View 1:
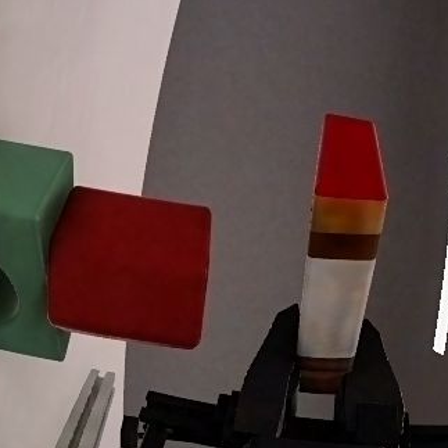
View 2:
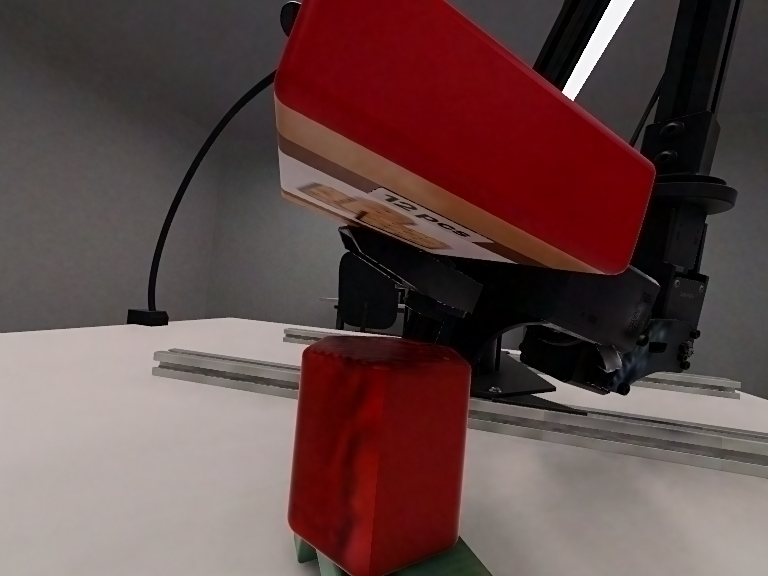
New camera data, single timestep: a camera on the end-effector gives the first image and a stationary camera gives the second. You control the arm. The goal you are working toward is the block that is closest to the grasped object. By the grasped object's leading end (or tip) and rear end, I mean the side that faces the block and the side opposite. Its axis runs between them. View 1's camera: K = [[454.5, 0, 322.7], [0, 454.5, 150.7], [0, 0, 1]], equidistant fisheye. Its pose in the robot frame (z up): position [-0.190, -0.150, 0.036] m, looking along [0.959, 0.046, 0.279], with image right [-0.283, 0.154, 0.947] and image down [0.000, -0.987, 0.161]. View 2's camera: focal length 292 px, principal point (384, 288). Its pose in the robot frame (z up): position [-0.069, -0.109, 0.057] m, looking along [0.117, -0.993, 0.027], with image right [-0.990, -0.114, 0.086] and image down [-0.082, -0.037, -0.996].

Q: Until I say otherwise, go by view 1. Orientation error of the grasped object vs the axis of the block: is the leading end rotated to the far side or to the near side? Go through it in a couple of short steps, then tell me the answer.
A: Leading end at (306, 255)
10 mm back along its center line: (339, 259)
If it were straight, that would be at (337, 258)
The difference has a component of 3.2 px to the near side
At about 1.12 px/mm, that's 3.2 / 1.12 = 2.9 mm
Its rear end leans asin(2.9 / 10) = 17° that way, so its leading end points to the far side
=> far side

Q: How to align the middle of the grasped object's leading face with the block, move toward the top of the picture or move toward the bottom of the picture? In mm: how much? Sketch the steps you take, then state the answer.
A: Leading end at (306, 255), block at (203, 279)
Gap along the axis ≈ 30.0 mm
Pushed straight on, it lands at (207, 243)
Its miss has a component of 35.9 px toward the top of the picture
Scale that way ≈ 3.43 px/mm
Offset = 35.9 / 3.43 = 10.5 mm
=> 10.5 mm down

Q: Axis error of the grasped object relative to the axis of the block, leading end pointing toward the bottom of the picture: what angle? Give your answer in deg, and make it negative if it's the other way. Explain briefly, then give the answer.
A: Leading end at (306, 255)
10 mm back along its center line: (339, 259)
If it were straight, that would be at (337, 258)
The difference has a component of 0.8 px toward the bottom of the picture
At about 3.24 px/mm, that's 0.8 / 3.24 = 0.2 mm
Its rear end leans asin(0.2 / 10) = 1° that way, so its leading end points toward the top of the picture
=> -1
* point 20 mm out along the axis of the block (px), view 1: (270, 286)
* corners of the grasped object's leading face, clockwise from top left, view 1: (323, 109), (303, 291), (290, 394), (312, 187)
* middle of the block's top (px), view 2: (386, 346)
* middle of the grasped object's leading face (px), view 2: (385, 223)
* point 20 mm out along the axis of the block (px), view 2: (392, 270)
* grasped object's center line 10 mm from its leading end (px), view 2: (400, 181)
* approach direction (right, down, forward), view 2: [-0.09, 1.00, -0.03]
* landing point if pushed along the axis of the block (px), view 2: (374, 353)

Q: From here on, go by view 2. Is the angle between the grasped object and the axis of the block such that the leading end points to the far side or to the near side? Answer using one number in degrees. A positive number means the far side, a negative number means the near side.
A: 4

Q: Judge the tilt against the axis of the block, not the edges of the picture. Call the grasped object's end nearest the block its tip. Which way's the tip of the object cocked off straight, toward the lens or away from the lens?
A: Away
